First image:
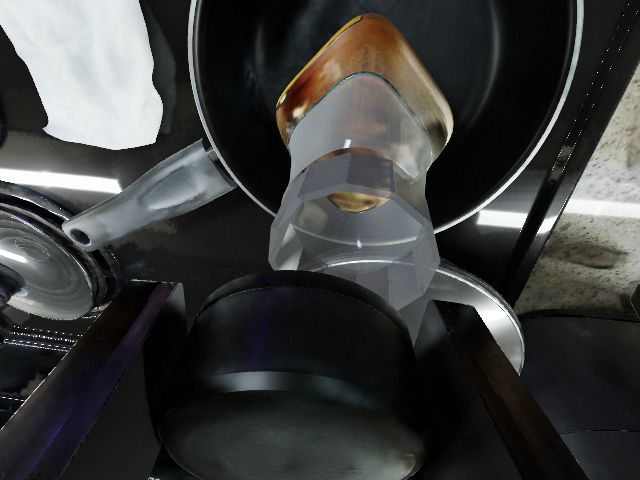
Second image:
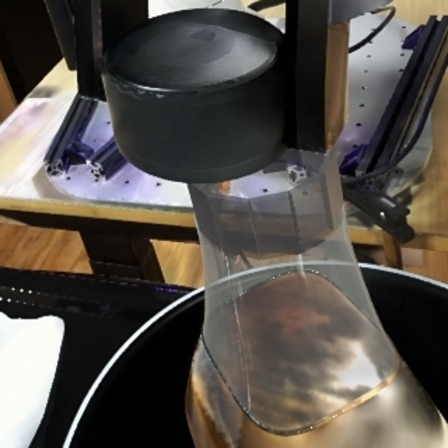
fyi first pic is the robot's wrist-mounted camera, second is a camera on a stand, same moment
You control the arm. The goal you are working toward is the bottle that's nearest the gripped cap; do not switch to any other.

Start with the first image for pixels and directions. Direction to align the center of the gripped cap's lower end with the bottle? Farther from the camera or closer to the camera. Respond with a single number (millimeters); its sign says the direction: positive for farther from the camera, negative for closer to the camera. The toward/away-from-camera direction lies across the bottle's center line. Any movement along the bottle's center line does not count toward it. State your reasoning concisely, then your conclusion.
The first image: leading end at (305, 342), bottle at (350, 261)
The second image: leading end at (202, 125), bottle at (255, 152)
Let g be the gap along the axis, d the offset away from the first image's camera, and s the offset to the right in the first image
s ≈ -6.2 mm
In the first image it looks 16.2 mm out along the axis: 0.64 g + 0.77 d + 0.06 s = 16.2
In the second image it looks 7.4 mm out along the axis: 0.82 g - 0.53 d - 0.23 s = 7.4
Solving: g = 13.8 mm, d = 10.1 mm
Final answer: -10.1
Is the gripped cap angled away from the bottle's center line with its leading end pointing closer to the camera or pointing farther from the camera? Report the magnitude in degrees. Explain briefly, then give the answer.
Leading end at (305, 342)
10 mm back along its center line: (301, 394)
If it were straight, that would be at (294, 393)
The difference has a component of 0.5 px closer to the camera
At about 3.18 px/mm, that's 0.5 / 3.18 = 0.2 mm
Its rear end leans asin(0.2 / 10) = 1° that way, so its leading end points farther from the camera
Final answer: Farther, 1 degree
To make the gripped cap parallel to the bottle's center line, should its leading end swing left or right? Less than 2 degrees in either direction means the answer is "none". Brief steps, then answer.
Leading end at (305, 342)
10 mm back along its center line: (301, 394)
If it were straight, that would be at (294, 393)
The difference has a component of 6.7 px right
At about 6.11 px/mm, that's 6.7 / 6.11 = 1.1 mm
Its rear end leans asin(1.1 / 10) = 6° that way, so its leading end points left
Final answer: Right
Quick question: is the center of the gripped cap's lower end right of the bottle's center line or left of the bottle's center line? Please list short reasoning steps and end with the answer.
Leading end at (305, 342), bottle at (350, 261)
Gap along the axis ≈ 13.8 mm
Pushed straight on, it lands at (316, 291)
Its miss has a component of 29.2 px left
Scale that way ≈ 4.71 px/mm
Offset = 29.2 / 4.71 = 6.2 mm
Final answer: Left
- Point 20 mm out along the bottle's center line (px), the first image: (342, 343)
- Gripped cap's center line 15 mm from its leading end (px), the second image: (194, 64)
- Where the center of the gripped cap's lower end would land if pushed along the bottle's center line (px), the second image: (215, 177)
